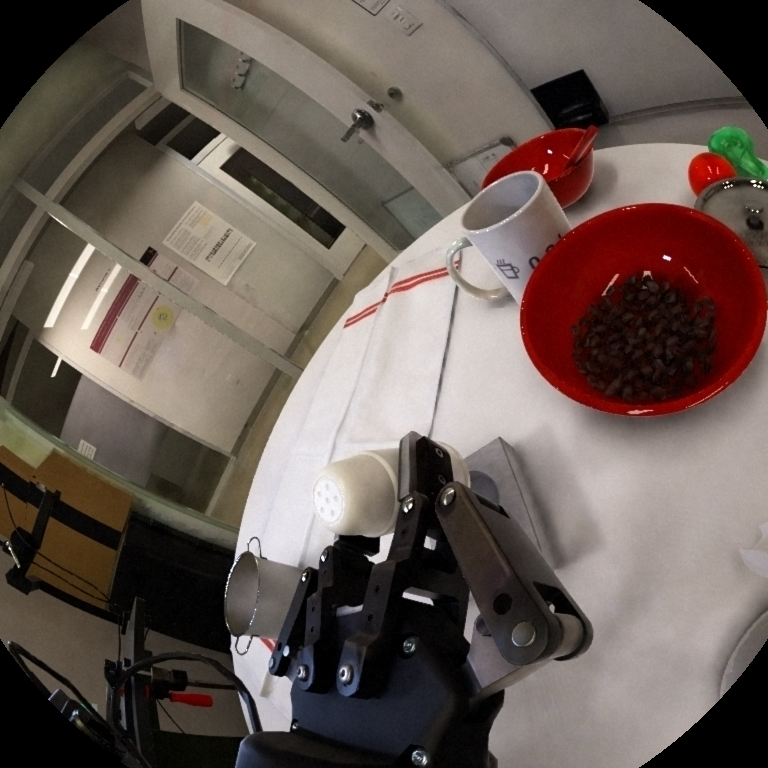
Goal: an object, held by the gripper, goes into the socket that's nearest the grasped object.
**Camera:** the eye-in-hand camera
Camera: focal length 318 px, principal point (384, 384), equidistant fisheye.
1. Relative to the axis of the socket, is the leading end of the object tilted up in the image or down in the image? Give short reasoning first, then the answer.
Leading end at (433, 481)
50 mm back along its center line: (369, 493)
If it were straight, that would be at (366, 449)
The difference has a component of 37.8 px down in the image
At about 2.24 px/mm, that's 37.8 / 2.24 = 16.9 mm
Its tail end leans asin(16.9 / 50) = 20° that way, so its leading end points up in the image
So: up
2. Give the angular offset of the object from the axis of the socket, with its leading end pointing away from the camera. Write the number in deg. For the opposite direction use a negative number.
14
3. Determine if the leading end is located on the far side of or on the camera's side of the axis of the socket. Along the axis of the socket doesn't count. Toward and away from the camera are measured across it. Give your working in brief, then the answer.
Leading end at (433, 481), socket at (466, 505)
Gap along the axis ≈ 43.1 mm
Pushed straight in, it lands at (474, 499)
Its miss has a component of 4.6 px towards the camera
Scale that way ≈ 1.24 px/mm
Offset = 4.6 / 1.24 = 3.7 mm
So: camera's side
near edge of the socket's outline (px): (495, 517)
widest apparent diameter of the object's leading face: 81 px
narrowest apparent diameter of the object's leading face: 68 px
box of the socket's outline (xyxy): [437, 470, 499, 541]
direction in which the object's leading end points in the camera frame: [0.67, 0.13, 0.73]
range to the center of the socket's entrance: 21.4 cm
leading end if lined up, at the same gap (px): (425, 488)
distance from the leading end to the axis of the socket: 6.4 mm
